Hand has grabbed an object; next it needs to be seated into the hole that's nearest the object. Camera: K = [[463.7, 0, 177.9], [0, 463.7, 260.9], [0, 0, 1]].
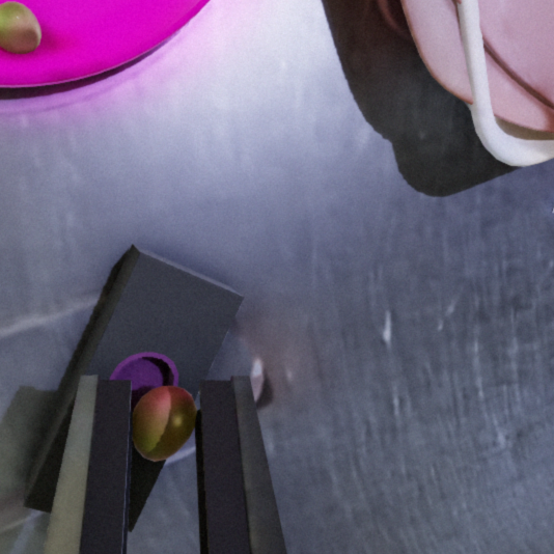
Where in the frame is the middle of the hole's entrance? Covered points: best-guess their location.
(142, 390)
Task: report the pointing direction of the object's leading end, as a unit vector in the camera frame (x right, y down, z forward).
[-0.23, -0.13, 0.96]
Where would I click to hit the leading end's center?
(162, 418)
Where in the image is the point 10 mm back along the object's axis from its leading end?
(169, 436)
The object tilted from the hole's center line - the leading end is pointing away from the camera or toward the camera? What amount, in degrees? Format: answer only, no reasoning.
away, 4°
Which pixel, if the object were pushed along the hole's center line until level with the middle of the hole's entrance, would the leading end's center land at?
(150, 388)
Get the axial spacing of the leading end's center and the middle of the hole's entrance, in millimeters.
18.0 mm
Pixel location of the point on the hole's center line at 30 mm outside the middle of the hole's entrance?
(162, 445)
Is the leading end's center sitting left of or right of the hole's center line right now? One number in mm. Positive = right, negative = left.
2.2
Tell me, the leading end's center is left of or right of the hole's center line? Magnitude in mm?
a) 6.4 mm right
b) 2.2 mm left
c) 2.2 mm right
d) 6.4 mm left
c
